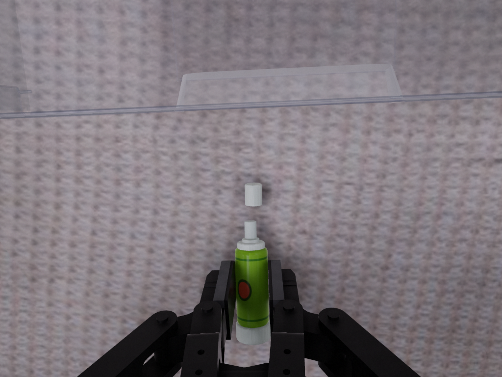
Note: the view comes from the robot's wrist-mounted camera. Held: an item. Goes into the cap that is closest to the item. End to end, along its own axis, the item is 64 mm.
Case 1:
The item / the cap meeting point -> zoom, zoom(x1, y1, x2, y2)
zoom(190, 180, 290, 280)
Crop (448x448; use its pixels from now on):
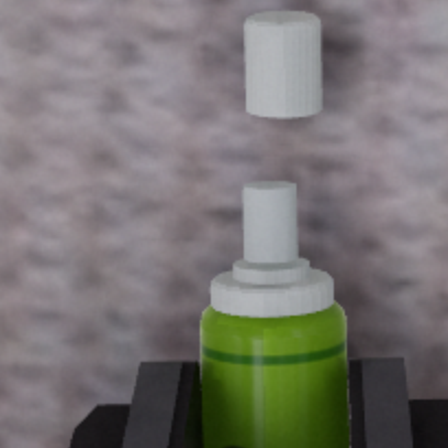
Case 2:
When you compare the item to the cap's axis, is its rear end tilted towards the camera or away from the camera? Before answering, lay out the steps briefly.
Leading end at (269, 184)
20 mm back along its center line: (274, 350)
If it were straight, that would be at (272, 344)
The difference has a component of 7.4 px towards the camera
At about 3.0 px/mm, that's 7.4 / 3.0 = 2.5 mm
Its rear end leans asin(2.5 / 20) = 7° that way, so its leading end points away from the camera
Answer: towards
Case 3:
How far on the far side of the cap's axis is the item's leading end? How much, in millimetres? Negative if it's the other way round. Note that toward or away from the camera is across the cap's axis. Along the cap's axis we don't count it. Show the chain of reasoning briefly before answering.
Leading end at (269, 184), cap at (283, 108)
Gap along the axis ≈ 8.1 mm
Pushed straight in, it lands at (268, 118)
Its miss has a component of 9.3 px towards the camera
Scale that way ≈ 1.94 px/mm
Offset = 9.3 / 1.94 = 4.8 mm
Answer: -4.8
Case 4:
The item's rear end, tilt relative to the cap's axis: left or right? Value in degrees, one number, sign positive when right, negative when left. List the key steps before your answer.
Leading end at (269, 184)
20 mm back along its center line: (274, 350)
If it were straight, that would be at (272, 344)
The difference has a component of 2.0 px right
At about 8.27 px/mm, that's 2.0 / 8.27 = 0.2 mm
Its rear end leans asin(0.2 / 20) = 1° that way, so its leading end points left
Answer: 1
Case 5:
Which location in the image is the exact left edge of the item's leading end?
(242, 185)
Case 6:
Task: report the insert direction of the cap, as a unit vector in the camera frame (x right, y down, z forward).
[-0.02, -0.98, -0.19]
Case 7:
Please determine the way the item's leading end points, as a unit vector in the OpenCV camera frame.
[-0.03, -1.00, -0.07]
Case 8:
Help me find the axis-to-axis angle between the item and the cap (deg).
7°
